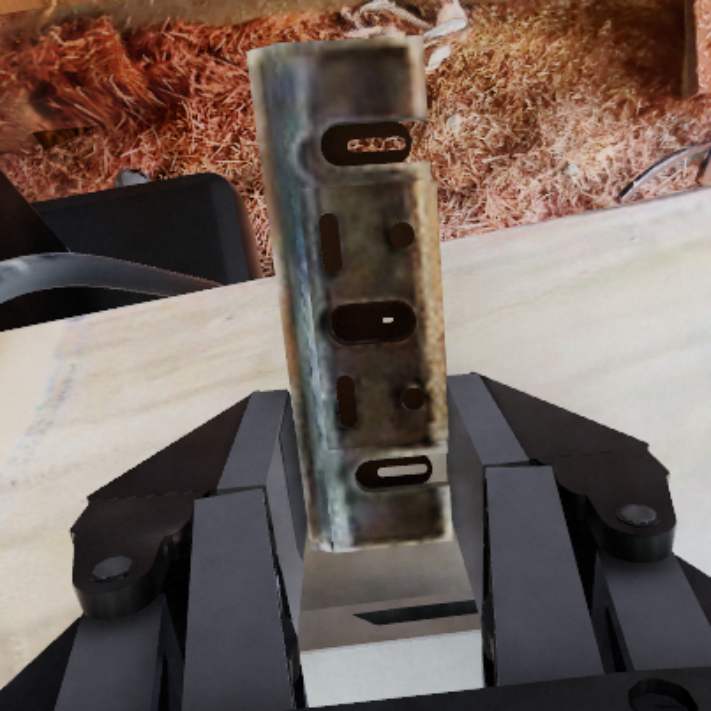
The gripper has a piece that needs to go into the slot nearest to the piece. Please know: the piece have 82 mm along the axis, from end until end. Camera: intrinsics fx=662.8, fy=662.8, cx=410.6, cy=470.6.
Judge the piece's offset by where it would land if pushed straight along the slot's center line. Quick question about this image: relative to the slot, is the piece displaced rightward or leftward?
It's displaced leftward.

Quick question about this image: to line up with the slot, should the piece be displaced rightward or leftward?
It should be displaced rightward.

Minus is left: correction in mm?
7.0 mm

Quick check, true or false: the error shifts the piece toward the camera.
True

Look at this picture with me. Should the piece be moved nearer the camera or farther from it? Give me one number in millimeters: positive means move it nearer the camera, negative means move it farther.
-2.2 mm

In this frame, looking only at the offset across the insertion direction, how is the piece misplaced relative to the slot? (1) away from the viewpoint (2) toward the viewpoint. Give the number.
2
